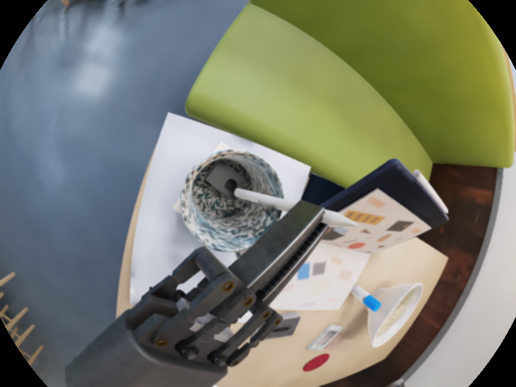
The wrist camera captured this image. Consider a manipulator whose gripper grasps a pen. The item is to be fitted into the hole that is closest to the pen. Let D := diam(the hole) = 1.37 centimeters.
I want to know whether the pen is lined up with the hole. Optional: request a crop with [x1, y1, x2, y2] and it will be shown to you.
[190, 120, 290, 220]
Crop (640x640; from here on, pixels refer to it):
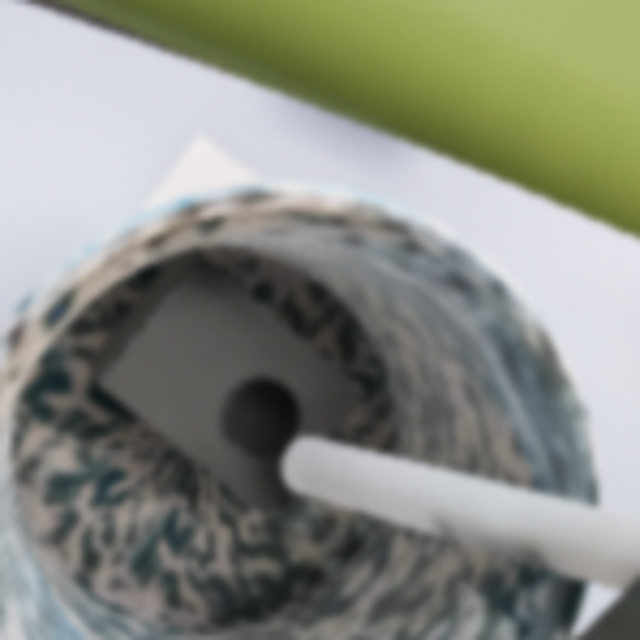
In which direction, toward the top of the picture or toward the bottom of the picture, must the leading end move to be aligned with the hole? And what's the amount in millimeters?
Up, 6.6 mm
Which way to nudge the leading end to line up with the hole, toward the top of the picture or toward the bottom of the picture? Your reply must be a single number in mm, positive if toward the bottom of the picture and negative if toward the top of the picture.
-6.6
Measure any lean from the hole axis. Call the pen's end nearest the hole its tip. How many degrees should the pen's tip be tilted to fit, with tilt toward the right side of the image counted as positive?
22°
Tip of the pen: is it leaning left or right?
Left.
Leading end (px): (298, 462)
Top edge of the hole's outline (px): (259, 377)
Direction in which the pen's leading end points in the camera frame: [-0.64, -0.16, 0.75]
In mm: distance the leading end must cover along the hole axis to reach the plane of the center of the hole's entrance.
Can't tell exactly from nearly end-on: probably 0 to 17 mm. A side view would settle it.
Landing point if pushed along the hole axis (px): (290, 455)
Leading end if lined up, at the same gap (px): (267, 424)
